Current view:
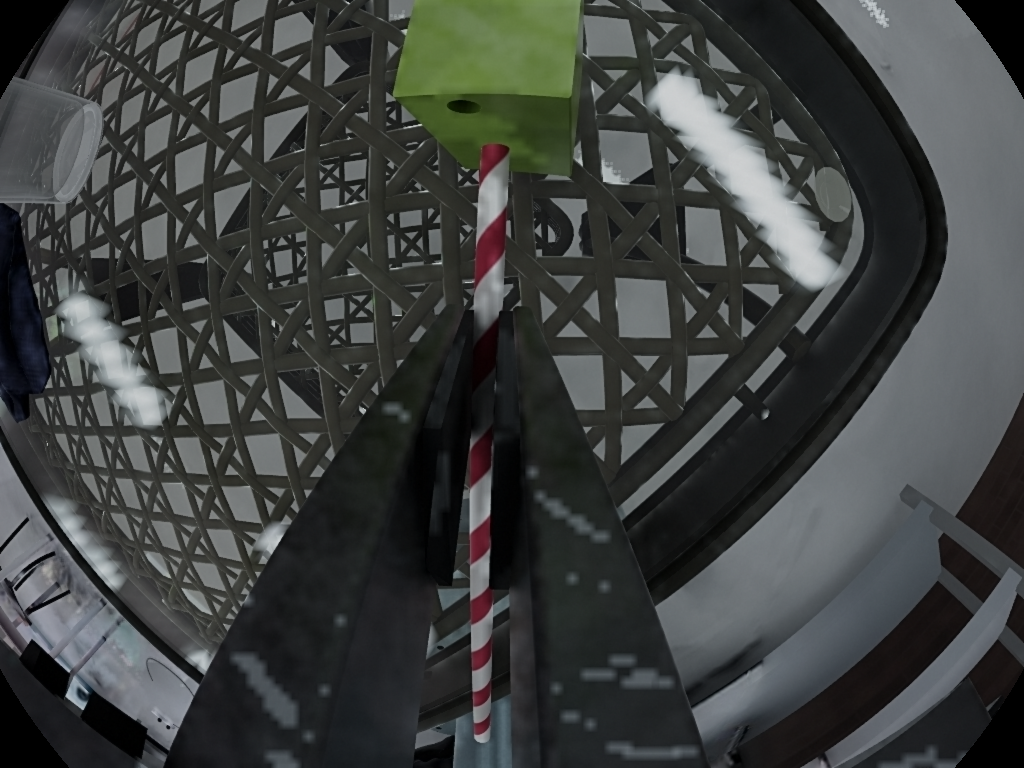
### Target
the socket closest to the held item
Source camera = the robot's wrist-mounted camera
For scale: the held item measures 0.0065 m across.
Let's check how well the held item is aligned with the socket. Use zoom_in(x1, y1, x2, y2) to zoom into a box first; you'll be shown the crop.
zoom_in(400, 80, 580, 260)
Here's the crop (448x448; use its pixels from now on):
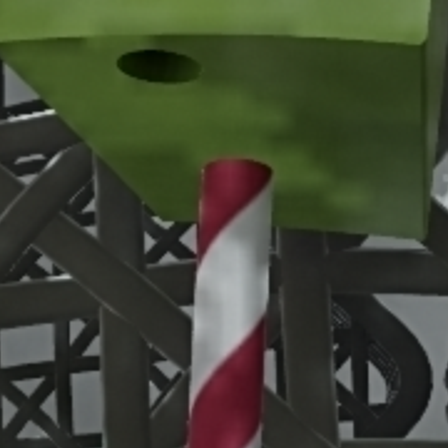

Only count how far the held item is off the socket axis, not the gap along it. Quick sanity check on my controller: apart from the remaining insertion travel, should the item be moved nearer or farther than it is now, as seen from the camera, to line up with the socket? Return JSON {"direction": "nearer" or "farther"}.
{"direction": "nearer"}

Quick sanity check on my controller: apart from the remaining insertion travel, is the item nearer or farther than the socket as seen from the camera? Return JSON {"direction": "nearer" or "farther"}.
{"direction": "farther"}

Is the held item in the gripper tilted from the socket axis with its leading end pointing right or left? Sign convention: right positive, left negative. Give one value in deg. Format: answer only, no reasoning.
-4

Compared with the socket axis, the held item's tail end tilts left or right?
right

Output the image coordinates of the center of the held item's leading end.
[237, 171]

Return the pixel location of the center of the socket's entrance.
[159, 67]

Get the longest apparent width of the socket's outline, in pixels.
88 px

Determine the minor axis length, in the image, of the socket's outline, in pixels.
32 px

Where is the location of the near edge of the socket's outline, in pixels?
[160, 50]

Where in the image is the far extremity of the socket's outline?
[159, 83]

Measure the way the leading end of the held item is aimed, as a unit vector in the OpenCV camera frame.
[0.04, -0.98, -0.19]

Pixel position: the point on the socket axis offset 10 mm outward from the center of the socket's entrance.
[144, 169]

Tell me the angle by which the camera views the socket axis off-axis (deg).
67°

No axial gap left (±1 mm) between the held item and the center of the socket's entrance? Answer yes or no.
no

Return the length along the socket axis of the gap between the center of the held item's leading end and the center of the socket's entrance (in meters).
0.0067 m

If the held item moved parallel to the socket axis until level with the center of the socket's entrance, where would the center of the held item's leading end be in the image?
[246, 107]

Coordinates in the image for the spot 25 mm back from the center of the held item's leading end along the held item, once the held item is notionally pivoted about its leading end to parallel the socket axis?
[206, 427]
